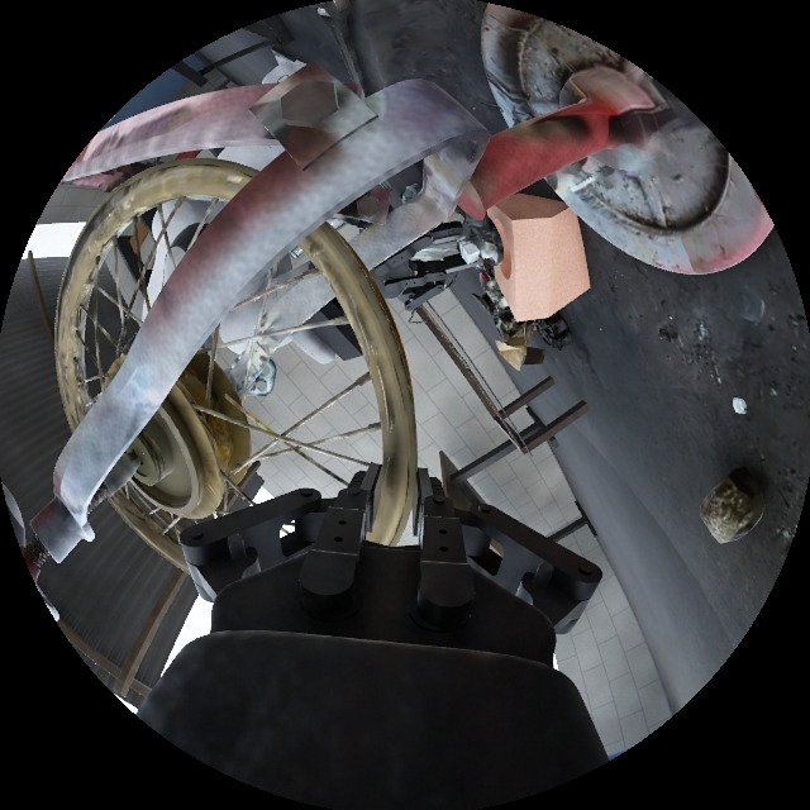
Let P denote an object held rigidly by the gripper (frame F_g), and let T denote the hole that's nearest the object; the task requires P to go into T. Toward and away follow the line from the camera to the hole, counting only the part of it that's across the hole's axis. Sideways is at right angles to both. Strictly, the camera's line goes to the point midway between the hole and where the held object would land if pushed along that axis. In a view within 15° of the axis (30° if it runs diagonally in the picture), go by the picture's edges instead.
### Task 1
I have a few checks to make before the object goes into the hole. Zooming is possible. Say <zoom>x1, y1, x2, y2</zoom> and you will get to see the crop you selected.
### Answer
<zoom>380, 120, 570, 310</zoom>
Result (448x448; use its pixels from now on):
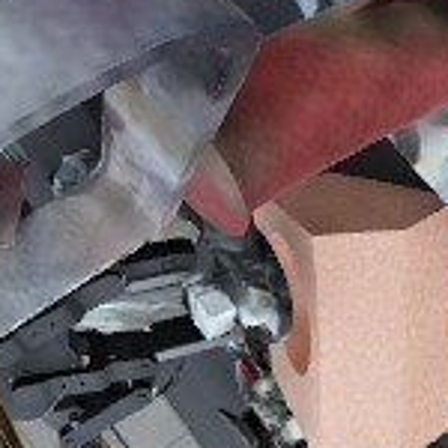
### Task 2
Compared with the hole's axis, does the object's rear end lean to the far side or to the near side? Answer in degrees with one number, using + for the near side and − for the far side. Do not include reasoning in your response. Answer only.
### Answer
14
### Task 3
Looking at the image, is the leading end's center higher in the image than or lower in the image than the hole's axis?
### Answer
higher
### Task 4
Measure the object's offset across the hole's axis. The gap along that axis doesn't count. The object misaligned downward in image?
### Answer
No
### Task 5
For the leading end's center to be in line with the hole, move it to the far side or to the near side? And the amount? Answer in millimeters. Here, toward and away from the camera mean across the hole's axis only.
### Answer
Unclear from this view: probably between 5.0 mm to the far side and 33.0 mm to the far side. I'd look again from closer, or from another side.
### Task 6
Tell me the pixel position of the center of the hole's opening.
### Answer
(288, 304)
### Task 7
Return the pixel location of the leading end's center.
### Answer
(250, 273)
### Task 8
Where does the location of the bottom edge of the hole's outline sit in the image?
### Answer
(300, 375)
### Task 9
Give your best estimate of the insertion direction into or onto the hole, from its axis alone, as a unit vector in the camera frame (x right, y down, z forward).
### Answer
[0.97, -0.16, -0.21]
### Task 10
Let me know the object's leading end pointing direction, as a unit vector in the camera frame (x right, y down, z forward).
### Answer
[0.88, -0.46, -0.10]
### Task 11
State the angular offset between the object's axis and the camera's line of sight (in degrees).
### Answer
66
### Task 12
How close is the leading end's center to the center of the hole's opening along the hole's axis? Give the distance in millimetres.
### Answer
18.7 mm
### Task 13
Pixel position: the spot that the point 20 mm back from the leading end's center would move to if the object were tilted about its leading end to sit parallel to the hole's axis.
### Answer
(208, 279)
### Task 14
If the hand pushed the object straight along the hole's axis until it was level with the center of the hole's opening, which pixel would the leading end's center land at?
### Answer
(288, 268)
